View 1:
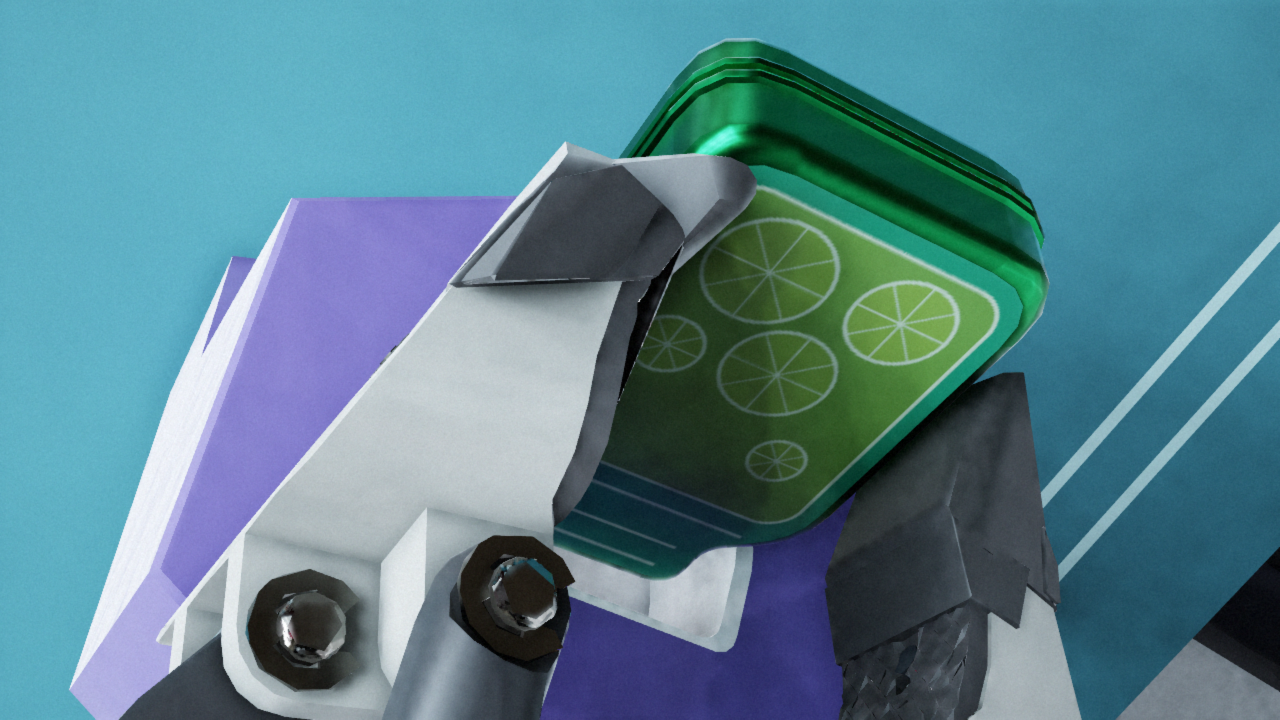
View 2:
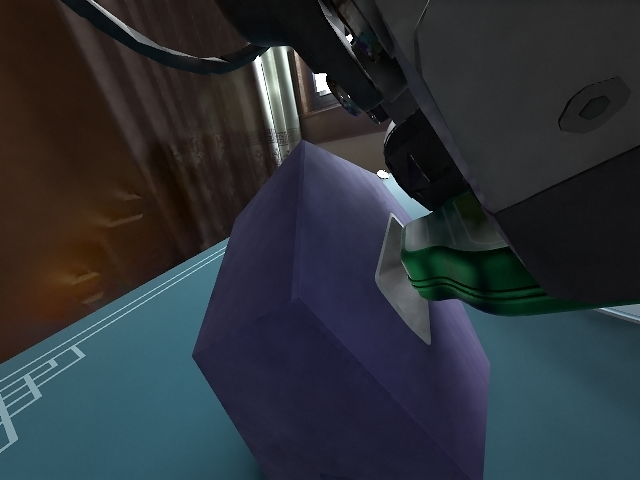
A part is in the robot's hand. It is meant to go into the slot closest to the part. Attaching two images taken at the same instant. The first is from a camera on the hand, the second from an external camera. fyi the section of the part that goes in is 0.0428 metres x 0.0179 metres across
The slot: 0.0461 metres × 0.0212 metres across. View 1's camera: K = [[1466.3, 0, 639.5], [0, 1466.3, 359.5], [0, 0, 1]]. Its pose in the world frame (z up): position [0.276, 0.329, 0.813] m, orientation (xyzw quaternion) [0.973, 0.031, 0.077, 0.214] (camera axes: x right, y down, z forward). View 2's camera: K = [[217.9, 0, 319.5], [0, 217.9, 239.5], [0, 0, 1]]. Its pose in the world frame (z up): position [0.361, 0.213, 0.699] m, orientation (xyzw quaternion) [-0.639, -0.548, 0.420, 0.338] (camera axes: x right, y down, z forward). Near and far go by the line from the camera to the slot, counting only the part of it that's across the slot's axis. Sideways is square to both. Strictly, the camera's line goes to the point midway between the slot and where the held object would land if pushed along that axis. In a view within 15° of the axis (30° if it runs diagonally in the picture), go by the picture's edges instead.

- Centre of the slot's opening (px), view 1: (576, 506)
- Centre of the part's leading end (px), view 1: (583, 510)
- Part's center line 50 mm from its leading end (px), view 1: (818, 245)
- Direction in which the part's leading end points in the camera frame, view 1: [-0.50, 0.60, 0.62]
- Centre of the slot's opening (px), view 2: (406, 262)
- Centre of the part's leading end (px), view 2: (407, 261)
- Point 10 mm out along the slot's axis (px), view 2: (434, 248)
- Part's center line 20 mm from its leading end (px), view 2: (477, 242)
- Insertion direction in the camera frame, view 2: [-0.67, 0.49, 0.56]
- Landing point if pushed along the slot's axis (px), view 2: (405, 262)
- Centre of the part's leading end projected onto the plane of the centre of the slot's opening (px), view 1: (581, 512)

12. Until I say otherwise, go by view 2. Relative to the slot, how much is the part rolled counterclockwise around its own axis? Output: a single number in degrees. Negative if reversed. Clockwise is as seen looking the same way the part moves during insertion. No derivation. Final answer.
2

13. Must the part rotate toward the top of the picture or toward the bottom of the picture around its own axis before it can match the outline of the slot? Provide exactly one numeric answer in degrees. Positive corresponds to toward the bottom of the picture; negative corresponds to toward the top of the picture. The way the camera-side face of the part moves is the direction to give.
-2

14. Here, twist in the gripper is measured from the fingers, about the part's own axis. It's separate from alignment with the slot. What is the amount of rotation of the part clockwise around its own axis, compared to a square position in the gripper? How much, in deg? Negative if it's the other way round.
-1

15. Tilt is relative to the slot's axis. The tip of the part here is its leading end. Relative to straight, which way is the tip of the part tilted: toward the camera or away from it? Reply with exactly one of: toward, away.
toward

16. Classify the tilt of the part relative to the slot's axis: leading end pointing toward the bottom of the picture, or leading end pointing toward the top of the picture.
Up

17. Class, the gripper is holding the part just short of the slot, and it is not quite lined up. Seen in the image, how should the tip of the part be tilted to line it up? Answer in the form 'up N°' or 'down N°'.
down 11°

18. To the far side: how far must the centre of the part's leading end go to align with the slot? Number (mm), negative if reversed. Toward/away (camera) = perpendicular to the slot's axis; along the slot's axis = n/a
0.9

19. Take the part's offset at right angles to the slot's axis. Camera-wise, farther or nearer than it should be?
Nearer

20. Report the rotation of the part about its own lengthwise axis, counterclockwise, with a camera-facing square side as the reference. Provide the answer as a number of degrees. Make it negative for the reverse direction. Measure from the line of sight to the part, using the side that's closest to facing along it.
32
